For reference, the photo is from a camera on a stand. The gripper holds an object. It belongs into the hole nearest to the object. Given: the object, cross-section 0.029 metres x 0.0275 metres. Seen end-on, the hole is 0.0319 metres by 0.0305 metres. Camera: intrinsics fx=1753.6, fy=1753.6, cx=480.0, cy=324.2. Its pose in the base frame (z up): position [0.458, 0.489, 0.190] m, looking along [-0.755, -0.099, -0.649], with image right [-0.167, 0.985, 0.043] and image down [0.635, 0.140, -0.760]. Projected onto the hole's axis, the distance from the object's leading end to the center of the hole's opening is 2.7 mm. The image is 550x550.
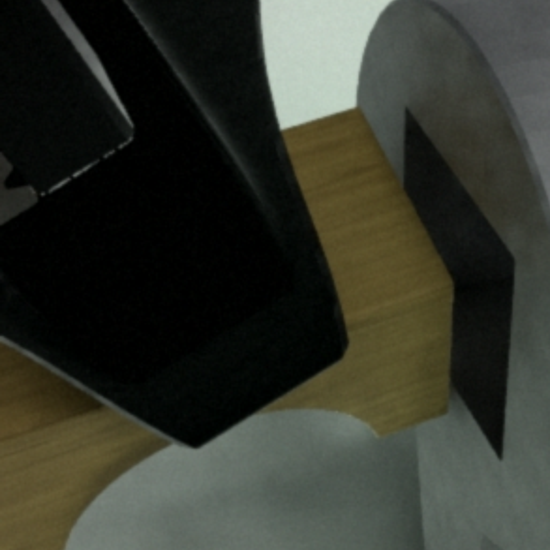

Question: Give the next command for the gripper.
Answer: Tilt the object's back end 5 degrees toward the top of the picture and 4 degrees toward the viewer, pivoting on its leading end. Turn it 14 degrees anticlockwise, as seen from its back end. Move the object 3.7 mm toward the bottom of the picture and 8.1 mm toward the viewer. Then guide it straight in.
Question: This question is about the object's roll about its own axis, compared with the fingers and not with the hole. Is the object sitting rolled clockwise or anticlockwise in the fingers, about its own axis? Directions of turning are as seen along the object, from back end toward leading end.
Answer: Clockwise
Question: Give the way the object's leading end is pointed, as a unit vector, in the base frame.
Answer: [-0.55, 0.83, 0.11]
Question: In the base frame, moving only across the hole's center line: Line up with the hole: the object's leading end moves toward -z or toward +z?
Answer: +z
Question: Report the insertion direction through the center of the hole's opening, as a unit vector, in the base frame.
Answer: [-0.55, 0.84, 0.00]
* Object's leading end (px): (404, 262)
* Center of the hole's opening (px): (453, 283)
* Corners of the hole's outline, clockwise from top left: (404, 104), (515, 259), (502, 464), (401, 302)
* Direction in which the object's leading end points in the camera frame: [0.91, -0.32, 0.26]
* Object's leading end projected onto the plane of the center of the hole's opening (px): (425, 257)
